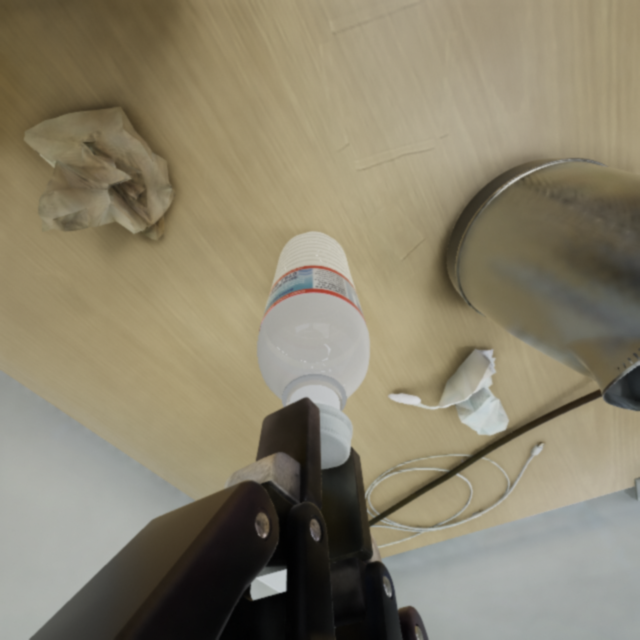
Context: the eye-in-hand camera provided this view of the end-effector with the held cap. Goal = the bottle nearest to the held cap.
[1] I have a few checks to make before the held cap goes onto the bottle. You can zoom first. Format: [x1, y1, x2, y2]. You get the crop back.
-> [260, 380, 360, 480]
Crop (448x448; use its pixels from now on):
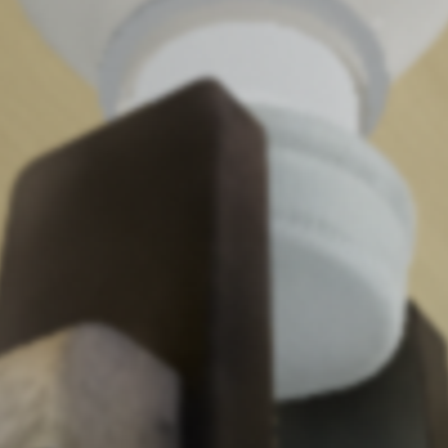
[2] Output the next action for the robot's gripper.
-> Swing the held cap's back end 8.7° right and 4.3° towards the camera, pivoting on its leading end. Shift the held cap 1.5 mm left. Then push it straight on.
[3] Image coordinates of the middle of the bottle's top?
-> (244, 177)
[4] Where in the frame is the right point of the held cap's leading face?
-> (415, 220)
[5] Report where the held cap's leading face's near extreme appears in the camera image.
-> (258, 102)
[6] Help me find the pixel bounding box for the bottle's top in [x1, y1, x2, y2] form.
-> [125, 91, 362, 255]
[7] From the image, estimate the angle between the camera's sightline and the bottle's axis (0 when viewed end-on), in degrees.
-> 48.8°
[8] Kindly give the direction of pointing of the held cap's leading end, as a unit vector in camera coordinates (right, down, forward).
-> [0.13, -0.57, 0.81]
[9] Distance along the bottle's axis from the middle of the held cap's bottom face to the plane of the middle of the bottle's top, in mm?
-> 3.2 mm
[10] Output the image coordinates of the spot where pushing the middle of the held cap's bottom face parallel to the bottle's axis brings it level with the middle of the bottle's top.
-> (260, 176)
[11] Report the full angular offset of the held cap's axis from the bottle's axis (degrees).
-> 9.7°
